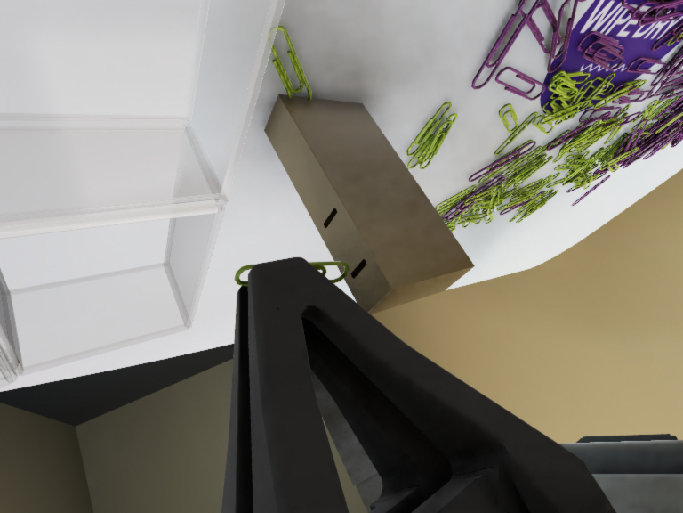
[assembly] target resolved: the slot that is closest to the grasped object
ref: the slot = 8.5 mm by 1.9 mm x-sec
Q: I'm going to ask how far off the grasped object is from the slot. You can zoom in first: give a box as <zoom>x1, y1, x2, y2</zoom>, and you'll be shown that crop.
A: <zoom>290, 210, 390, 310</zoom>
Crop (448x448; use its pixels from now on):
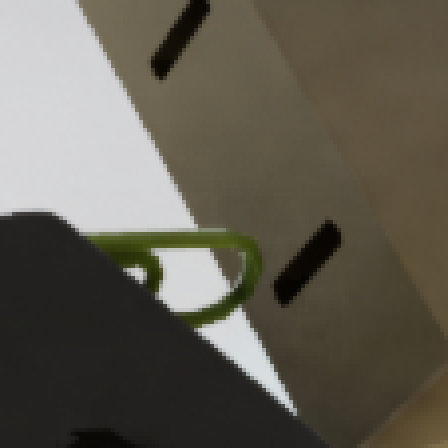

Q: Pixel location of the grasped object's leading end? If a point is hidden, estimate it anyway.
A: x=256, y=276

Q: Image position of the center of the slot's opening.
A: x=306, y=263

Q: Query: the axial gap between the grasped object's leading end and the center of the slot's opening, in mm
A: 4

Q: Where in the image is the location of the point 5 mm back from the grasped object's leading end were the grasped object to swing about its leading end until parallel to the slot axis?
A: x=194, y=290

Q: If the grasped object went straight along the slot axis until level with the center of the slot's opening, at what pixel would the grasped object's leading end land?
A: x=308, y=265

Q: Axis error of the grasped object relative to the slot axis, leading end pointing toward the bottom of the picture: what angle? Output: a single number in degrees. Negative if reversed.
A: 8

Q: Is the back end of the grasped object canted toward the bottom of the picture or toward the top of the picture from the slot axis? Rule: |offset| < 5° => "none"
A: Up

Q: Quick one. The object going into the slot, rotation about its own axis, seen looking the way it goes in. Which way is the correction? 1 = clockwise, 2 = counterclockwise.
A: 1

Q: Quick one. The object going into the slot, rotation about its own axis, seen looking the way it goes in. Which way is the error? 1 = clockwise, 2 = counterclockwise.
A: 2

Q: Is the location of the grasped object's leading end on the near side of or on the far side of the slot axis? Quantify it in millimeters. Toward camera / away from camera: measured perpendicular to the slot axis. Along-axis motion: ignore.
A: 0 mm

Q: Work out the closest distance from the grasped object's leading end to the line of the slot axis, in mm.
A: 0
